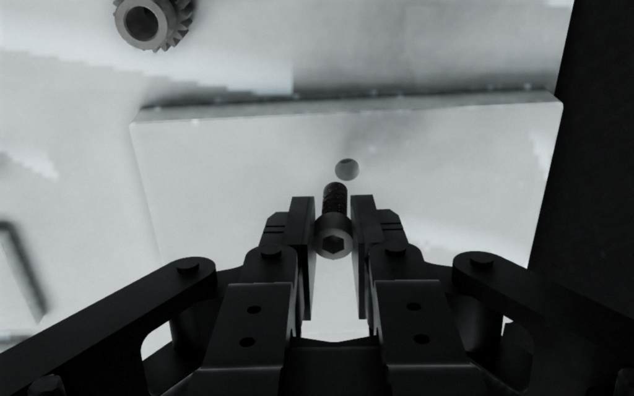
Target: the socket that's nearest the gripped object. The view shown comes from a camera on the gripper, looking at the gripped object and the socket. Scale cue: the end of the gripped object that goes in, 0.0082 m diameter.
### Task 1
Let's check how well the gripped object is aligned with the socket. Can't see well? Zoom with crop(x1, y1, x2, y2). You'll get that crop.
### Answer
crop(250, 120, 390, 260)
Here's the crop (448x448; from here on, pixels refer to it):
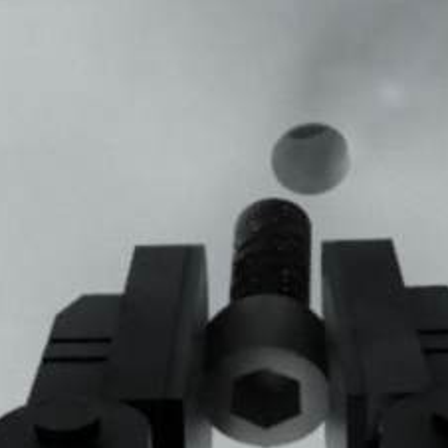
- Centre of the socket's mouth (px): (312, 159)
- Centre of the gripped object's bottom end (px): (273, 226)
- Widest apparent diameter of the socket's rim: 79 px
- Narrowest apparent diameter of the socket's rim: 69 px
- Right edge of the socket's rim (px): (351, 153)
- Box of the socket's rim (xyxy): [272, 124, 351, 194]
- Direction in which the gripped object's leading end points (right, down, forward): [0.06, -0.59, 0.81]
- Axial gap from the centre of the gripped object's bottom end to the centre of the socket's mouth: 11.8 mm
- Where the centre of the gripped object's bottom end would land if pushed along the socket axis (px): (266, 174)
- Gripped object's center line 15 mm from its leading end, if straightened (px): (282, 302)

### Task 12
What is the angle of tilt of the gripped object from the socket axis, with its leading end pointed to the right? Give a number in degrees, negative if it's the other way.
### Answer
6

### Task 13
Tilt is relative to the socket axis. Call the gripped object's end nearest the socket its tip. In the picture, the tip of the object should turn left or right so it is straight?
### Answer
left

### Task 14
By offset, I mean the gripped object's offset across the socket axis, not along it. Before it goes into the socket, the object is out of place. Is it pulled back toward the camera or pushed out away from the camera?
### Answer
Pushed out

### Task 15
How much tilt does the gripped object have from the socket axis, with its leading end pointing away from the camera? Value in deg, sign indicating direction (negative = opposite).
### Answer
-4

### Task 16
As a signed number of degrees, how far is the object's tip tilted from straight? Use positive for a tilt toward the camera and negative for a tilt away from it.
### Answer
+4°
